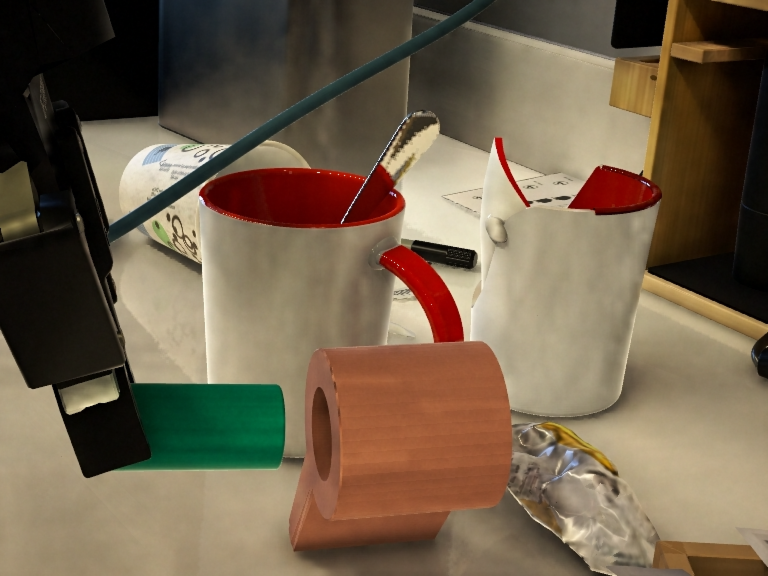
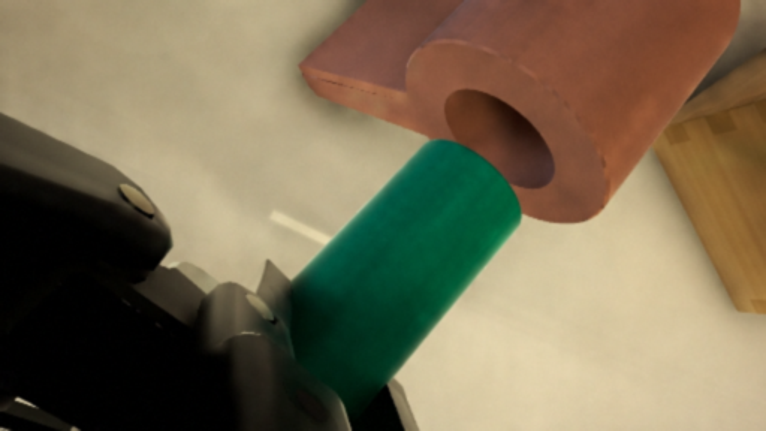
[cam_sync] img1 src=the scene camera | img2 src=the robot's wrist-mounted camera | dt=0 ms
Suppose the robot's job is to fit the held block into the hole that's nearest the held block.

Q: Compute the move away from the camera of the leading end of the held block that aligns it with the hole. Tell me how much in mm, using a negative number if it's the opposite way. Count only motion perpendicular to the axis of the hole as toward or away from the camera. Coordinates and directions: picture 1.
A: 3
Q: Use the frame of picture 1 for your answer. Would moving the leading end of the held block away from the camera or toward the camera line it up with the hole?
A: away
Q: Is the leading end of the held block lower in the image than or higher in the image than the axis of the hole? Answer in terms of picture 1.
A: higher
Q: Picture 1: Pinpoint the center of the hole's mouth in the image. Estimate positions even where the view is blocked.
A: (321, 434)
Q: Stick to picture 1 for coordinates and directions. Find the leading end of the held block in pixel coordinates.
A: (278, 426)
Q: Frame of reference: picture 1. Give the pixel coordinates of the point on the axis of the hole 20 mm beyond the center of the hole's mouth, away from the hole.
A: (262, 437)
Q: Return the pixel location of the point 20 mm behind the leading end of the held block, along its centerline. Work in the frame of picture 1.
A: (218, 426)
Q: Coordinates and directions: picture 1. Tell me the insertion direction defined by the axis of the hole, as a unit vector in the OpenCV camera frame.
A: [0.97, -0.03, 0.26]
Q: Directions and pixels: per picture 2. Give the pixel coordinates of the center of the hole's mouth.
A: (496, 141)
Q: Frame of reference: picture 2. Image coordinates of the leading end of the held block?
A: (470, 185)
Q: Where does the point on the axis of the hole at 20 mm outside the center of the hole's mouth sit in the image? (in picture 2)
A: (445, 199)
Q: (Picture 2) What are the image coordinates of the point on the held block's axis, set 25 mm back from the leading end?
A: (399, 263)
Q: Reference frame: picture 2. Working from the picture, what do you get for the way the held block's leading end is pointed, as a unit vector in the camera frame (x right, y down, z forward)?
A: [0.65, -0.68, 0.33]
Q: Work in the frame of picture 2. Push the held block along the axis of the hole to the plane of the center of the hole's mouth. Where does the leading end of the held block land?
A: (509, 141)
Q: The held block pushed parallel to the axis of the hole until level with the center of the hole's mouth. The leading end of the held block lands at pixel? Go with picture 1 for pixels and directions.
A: (322, 424)
